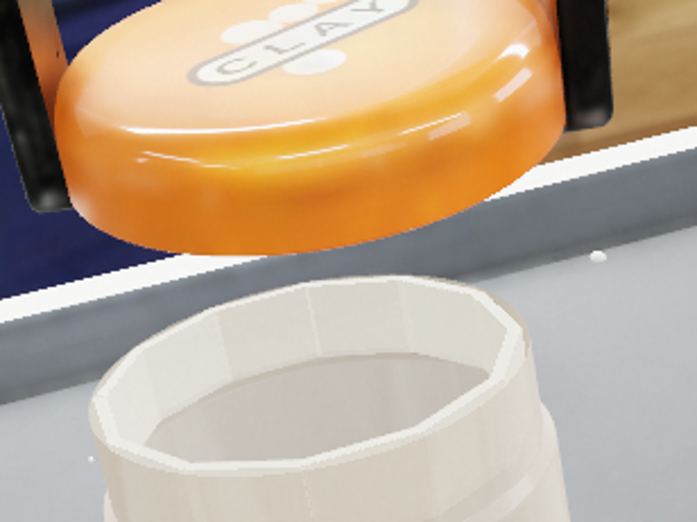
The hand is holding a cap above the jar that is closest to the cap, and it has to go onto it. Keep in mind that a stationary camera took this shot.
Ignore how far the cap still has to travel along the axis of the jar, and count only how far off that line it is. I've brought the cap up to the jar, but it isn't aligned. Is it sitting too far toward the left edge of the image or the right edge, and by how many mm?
The right edge, 8 mm
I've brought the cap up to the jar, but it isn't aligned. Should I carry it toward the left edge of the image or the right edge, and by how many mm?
The left edge, 8 mm
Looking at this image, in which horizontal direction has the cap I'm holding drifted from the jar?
To the right.
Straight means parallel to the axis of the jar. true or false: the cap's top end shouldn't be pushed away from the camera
false
